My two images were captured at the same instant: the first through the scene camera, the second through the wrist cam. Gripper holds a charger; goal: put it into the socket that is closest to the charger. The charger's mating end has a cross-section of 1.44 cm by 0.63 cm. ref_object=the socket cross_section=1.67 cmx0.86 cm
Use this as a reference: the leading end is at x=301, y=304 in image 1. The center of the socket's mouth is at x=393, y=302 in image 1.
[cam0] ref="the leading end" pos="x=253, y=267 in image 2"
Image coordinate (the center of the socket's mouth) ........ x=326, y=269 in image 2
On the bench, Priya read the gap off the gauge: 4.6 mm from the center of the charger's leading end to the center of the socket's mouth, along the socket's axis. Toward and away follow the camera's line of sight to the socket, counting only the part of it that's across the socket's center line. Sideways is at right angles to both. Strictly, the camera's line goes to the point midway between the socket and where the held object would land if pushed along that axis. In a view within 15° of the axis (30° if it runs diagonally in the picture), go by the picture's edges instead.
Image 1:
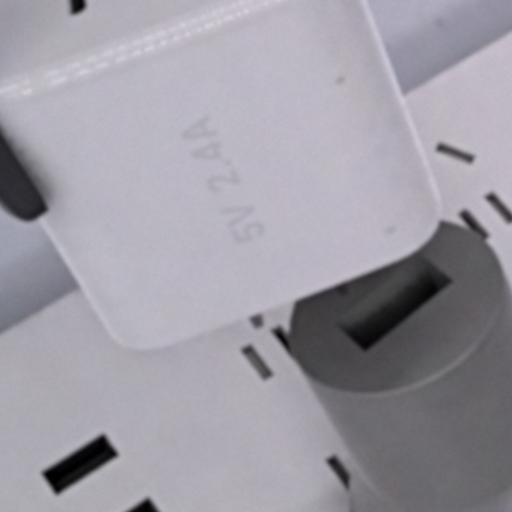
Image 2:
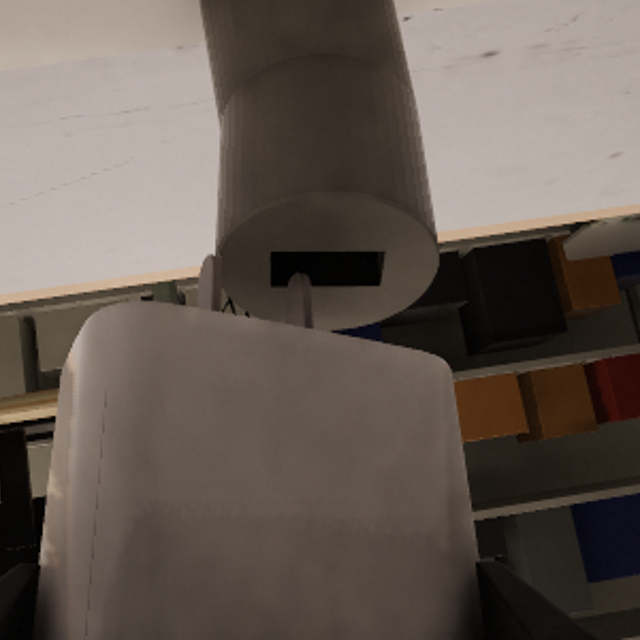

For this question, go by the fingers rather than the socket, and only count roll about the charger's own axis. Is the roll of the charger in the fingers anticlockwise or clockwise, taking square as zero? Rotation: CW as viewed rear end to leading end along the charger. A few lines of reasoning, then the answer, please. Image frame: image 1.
Across its leading end, its midline runs from x=254, y=322 to x=348, y=287
Square in the fingers, that would run from x=261, y=334 to x=341, y=275
So it's rolled about 22° clockwise
So: Clockwise
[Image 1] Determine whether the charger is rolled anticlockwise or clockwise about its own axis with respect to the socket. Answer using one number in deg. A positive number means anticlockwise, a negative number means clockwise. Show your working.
Across its leading end, its midline runs from x=254, y=322 to x=348, y=287
Matched to the socket, that would run from x=261, y=334 to x=340, y=274
So it's rolled about 23° clockwise
So: -23
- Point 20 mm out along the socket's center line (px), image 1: x=346, y=209
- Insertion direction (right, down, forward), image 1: [0.31, 0.72, 0.62]
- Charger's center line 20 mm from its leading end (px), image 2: x=255, y=398
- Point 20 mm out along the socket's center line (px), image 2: x=332, y=387
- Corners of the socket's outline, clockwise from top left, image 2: x=269, y=251, x=385, y=251, x=380, y=286, x=270, y=287
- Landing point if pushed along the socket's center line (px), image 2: x=254, y=241
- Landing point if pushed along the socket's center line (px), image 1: x=312, y=324
